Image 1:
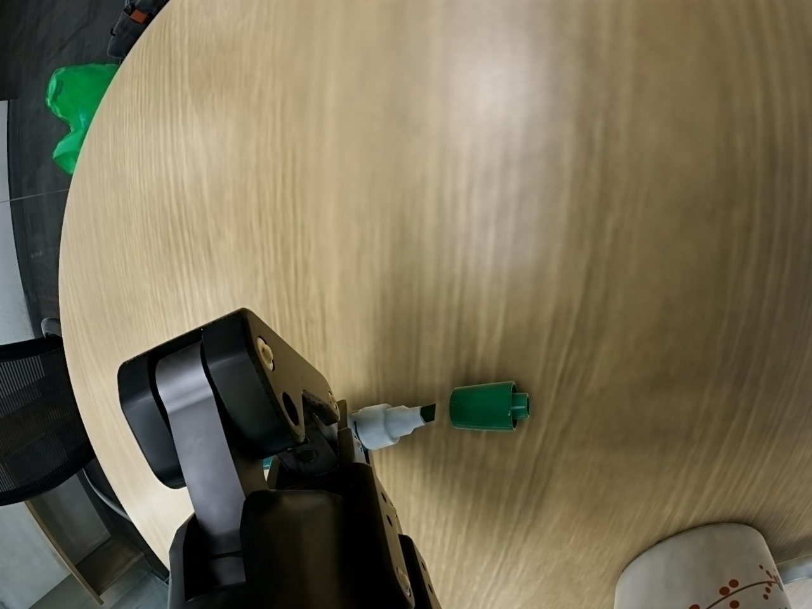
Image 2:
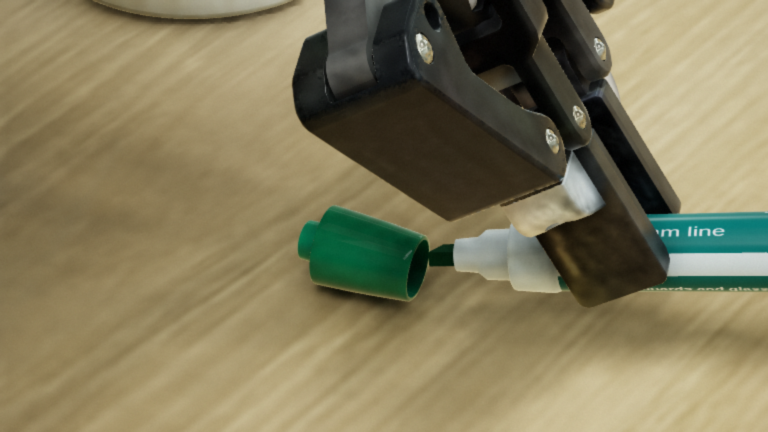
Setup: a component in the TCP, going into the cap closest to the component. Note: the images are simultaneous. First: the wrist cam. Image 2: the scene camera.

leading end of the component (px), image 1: [437, 409]
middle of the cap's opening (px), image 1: [455, 407]
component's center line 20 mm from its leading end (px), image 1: [388, 422]
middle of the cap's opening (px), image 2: [417, 268]
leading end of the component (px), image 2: [429, 257]
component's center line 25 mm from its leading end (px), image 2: [539, 255]
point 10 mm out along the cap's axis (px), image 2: [458, 279]
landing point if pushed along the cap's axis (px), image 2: [412, 252]
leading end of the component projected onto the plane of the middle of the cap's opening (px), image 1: [448, 409]
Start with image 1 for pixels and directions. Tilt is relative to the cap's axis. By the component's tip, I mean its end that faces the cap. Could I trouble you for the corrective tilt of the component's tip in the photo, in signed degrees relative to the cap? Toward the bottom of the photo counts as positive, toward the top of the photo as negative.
+14°
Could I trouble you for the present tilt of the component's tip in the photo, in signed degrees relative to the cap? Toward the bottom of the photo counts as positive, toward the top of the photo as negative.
-14°
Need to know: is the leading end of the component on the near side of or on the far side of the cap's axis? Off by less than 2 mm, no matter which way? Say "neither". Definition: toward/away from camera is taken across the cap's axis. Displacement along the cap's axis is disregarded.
near side
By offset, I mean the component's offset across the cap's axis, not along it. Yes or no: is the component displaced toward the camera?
Yes
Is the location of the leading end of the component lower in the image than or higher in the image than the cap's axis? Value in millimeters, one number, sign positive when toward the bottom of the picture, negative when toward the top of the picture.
0
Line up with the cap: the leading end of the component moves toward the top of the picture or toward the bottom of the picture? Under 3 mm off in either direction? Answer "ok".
ok
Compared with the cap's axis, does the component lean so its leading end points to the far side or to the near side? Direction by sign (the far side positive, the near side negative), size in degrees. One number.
3
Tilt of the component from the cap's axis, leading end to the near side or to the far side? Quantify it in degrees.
3° to the far side
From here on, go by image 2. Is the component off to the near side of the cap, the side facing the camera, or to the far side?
near
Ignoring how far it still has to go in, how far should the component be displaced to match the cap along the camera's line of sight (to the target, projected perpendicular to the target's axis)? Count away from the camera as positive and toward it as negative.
+8 mm
